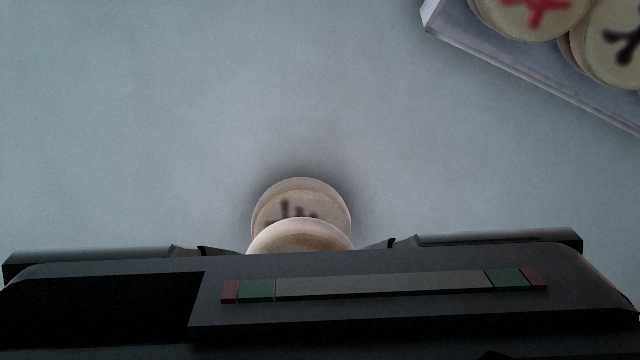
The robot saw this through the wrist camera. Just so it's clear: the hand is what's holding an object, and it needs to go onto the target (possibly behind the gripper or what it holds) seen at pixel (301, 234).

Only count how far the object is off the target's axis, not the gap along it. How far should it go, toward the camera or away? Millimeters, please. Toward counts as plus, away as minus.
-4 mm
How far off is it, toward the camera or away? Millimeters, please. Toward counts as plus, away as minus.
+4 mm
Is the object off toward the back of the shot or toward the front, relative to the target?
Toward the front
